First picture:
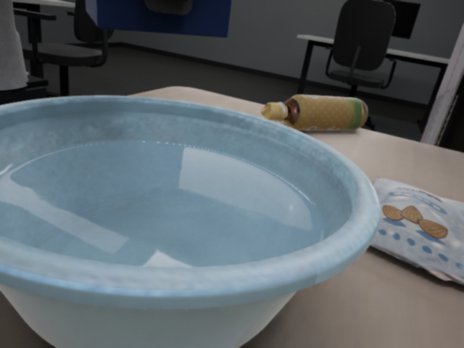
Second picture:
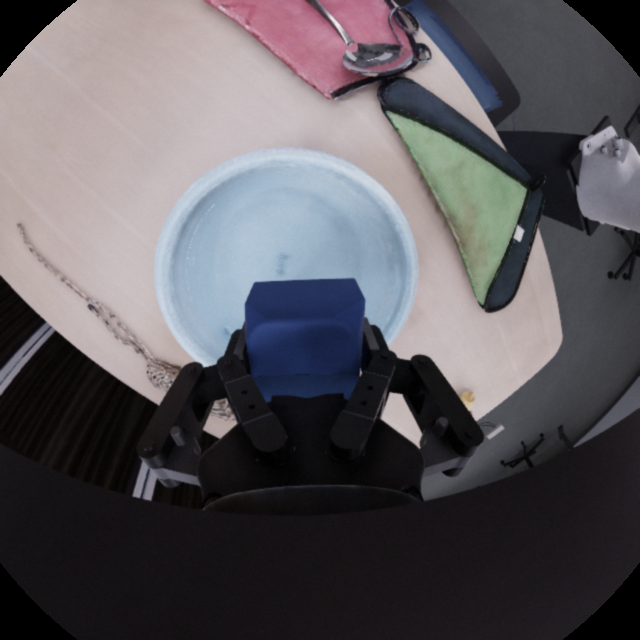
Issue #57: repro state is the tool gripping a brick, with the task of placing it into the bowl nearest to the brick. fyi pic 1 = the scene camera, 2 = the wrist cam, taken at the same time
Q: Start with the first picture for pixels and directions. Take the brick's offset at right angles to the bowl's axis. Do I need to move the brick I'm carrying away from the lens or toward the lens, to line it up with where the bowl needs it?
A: I need to move it toward the lens.

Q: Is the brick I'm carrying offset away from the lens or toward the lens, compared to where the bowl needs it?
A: It's offset away from the lens.

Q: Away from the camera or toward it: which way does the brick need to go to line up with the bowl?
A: toward

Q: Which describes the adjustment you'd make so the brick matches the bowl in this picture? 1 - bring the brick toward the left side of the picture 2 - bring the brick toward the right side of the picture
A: 2

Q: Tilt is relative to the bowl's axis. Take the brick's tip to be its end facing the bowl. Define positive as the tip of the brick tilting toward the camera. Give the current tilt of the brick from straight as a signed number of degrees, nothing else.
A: -4

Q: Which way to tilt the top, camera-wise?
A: Away from the camera.

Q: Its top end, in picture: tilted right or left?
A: left

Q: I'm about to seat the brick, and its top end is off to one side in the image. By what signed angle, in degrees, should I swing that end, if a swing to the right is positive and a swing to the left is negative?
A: 2°

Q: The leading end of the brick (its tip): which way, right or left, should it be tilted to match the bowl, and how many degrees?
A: Left, 2°
